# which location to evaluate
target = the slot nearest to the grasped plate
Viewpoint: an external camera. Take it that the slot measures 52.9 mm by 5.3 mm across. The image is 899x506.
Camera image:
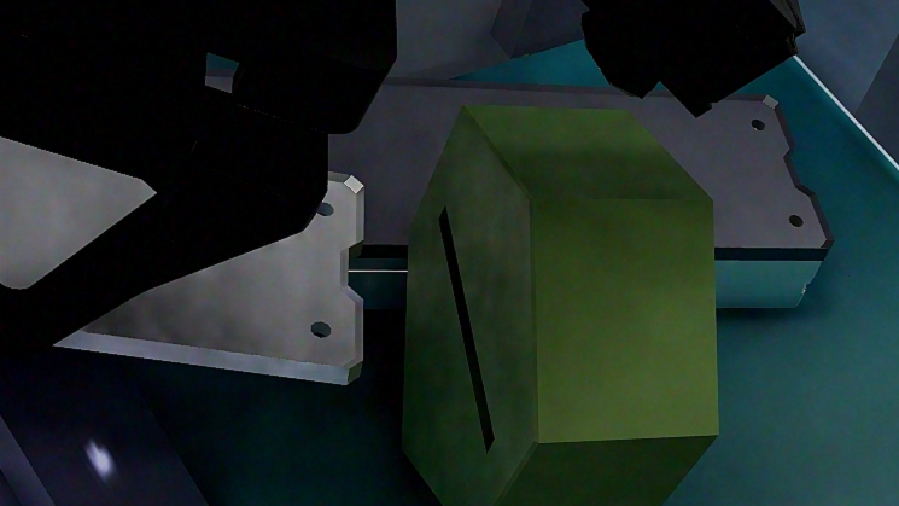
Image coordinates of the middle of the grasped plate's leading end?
(362, 276)

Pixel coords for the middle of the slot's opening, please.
(465, 324)

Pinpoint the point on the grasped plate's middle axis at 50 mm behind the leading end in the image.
(97, 236)

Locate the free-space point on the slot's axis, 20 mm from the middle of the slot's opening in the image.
(364, 326)

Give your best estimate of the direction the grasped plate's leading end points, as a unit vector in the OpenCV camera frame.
[0.95, 0.15, 0.29]

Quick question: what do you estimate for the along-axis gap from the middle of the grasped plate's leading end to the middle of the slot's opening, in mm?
17 mm

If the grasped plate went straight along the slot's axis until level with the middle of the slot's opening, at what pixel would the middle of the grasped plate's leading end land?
(446, 276)

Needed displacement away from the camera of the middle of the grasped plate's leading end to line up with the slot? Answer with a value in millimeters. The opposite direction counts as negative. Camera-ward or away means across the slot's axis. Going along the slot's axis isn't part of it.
-11

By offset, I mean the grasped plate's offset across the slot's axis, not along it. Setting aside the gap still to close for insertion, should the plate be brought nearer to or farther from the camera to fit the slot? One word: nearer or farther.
nearer

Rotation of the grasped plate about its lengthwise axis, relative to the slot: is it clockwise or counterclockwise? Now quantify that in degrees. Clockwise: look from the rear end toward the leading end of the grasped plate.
Counterclockwise, 10°

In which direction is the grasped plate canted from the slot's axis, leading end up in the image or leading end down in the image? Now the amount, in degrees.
Down, 9°

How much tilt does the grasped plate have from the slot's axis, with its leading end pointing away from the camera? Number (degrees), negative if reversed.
-6

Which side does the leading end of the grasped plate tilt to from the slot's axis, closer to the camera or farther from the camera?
Closer

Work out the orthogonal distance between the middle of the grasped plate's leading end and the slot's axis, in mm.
15 mm
